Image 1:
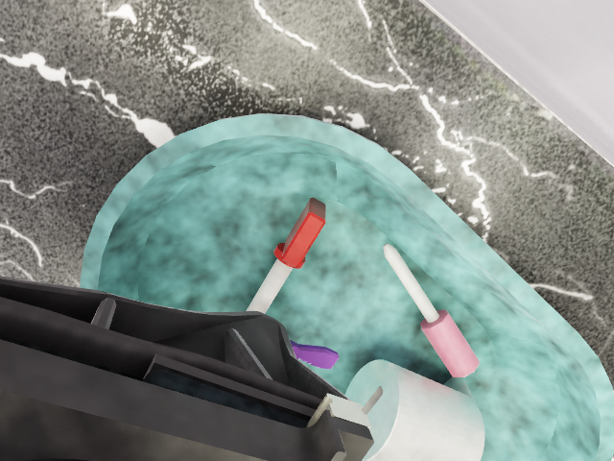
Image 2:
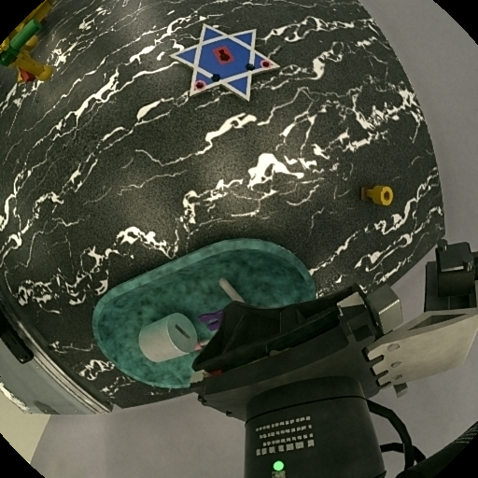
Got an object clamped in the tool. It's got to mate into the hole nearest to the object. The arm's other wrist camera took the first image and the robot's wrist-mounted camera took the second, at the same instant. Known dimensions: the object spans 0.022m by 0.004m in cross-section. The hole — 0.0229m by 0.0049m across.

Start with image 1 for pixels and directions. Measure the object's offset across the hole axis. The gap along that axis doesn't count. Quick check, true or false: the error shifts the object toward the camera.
False
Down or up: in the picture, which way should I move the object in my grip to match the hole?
down
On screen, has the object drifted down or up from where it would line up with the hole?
Up
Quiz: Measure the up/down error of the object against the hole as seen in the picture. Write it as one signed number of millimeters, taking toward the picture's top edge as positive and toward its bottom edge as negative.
+6.4 mm
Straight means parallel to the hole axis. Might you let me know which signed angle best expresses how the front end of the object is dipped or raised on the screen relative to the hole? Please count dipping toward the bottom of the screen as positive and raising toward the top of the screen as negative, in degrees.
+2°
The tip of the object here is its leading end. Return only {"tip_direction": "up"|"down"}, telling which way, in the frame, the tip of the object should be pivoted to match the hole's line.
{"tip_direction": "up"}
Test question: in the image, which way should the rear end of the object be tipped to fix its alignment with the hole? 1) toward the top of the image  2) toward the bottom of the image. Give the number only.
2
